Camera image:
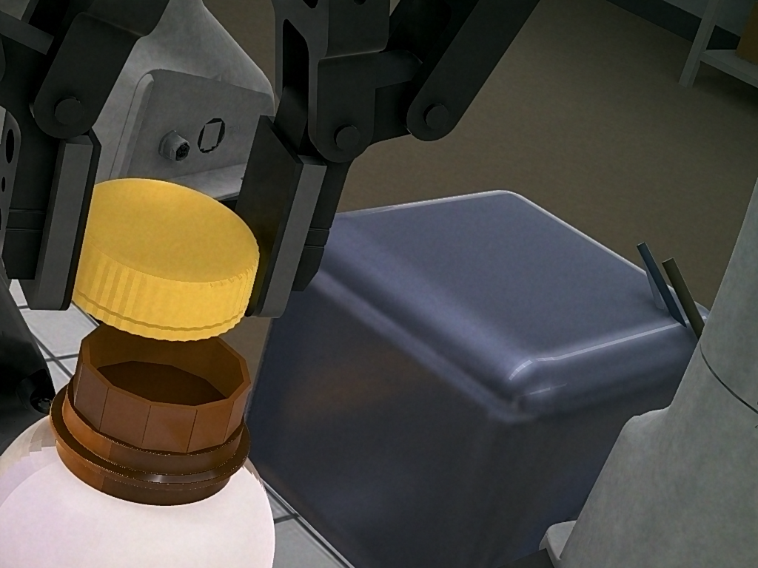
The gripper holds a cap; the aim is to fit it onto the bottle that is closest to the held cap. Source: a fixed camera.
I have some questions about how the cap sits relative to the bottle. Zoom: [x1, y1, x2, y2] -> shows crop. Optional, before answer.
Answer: [0, 150, 360, 510]
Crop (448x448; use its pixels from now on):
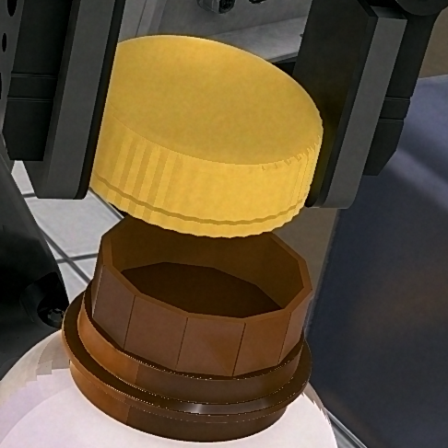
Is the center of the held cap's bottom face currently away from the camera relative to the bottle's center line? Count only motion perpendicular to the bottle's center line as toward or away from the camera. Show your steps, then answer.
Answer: Lower end at [188, 164], bottle at [207, 262]
Gap along the axis ≈ 8.8 mm
Pushed straight on, it lands at [178, 210]
Its miss has a component of 44.4 px away from the camera
Scale that way ≈ 3.04 px/mm
Offset = 44.4 / 3.04 = 14.6 mm
=> yes
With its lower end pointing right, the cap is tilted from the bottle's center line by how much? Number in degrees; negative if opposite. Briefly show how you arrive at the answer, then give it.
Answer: Lower end at [188, 164]
10 mm back along its center line: [203, 114]
If it were straight, that would be at [200, 110]
The difference has a component of 3.1 px right
At about 6.3 px/mm, that's 3.1 / 6.3 = 0.5 mm
Its top leans asin(0.5 / 10) = 3° that way, so its lower end points left
=> -3
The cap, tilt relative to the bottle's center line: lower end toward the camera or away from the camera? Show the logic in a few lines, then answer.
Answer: Lower end at [188, 164]
10 mm back along its center line: [203, 114]
If it were straight, that would be at [200, 110]
The difference has a component of 2.5 px toward the camera
At about 2.69 px/mm, that's 2.5 / 2.69 = 0.9 mm
Its top leans asin(0.9 / 10) = 5° that way, so its lower end points away from the camera
=> away
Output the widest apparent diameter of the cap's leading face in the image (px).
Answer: 246 px
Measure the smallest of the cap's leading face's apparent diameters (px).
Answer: 131 px
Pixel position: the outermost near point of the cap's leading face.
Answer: [171, 231]
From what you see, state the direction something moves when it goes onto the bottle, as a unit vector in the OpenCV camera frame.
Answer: [-0.26, 0.87, 0.43]
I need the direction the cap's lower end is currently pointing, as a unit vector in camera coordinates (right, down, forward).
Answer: [-0.31, 0.81, 0.50]
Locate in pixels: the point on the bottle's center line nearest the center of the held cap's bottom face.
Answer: [218, 215]
